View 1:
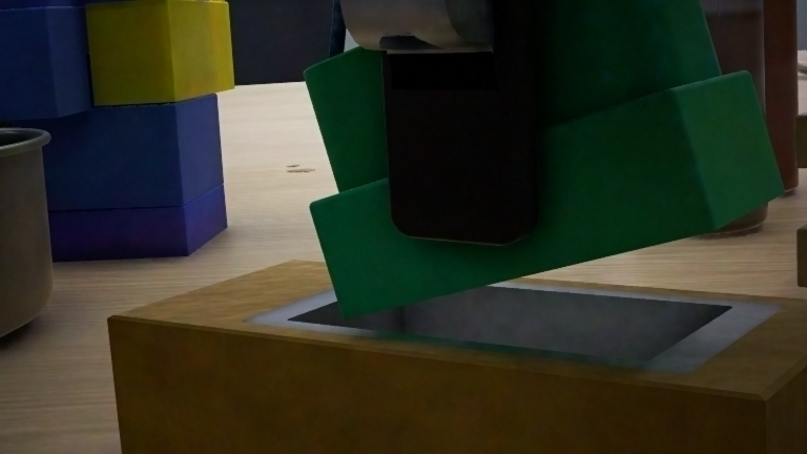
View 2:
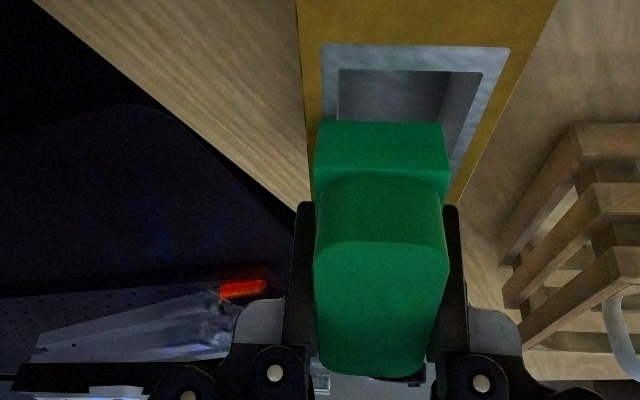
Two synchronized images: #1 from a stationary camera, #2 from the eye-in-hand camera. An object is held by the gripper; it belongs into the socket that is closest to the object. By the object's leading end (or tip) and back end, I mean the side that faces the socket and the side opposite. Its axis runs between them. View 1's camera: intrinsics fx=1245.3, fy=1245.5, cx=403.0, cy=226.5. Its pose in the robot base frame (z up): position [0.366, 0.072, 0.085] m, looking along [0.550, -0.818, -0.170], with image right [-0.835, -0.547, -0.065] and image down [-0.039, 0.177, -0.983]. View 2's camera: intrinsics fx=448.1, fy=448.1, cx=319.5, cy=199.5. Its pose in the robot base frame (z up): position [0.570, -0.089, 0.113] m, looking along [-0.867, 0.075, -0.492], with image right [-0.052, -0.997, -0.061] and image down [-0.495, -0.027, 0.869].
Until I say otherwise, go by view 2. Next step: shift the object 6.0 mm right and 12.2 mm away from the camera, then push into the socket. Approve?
No. That move goes the wrong way. Tilt the object's back end 15° away from the camera, pivoting on its leading end. Shift the object 6.0 mm right and 12.2 mm towards the camera. Then slide it straight in.
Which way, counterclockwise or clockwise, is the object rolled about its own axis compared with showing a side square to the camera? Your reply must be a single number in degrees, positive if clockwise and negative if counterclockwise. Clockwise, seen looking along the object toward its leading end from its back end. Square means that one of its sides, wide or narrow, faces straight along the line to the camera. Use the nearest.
3
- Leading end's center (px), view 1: (557, 257)
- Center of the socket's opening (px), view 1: (503, 313)
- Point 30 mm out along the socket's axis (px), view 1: (494, 129)
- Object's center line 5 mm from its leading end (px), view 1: (548, 226)
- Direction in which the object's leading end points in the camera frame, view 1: [0.29, 0.96, 0.02]
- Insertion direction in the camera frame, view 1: [0.07, 0.98, 0.17]
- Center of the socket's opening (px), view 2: (393, 154)
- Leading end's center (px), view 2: (373, 207)
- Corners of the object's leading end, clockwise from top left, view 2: (318, 120), (442, 122), (413, 271), (324, 267)
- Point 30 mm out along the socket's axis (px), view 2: (395, 249)
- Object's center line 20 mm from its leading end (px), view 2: (373, 260)
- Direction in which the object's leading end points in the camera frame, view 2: [0.08, -0.71, 0.70]
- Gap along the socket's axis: 10.9 mm
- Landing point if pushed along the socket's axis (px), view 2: (373, 177)
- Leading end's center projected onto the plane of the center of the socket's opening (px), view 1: (560, 327)
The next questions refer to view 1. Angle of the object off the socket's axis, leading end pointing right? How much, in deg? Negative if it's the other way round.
14
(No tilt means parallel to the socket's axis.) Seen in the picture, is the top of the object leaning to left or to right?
left
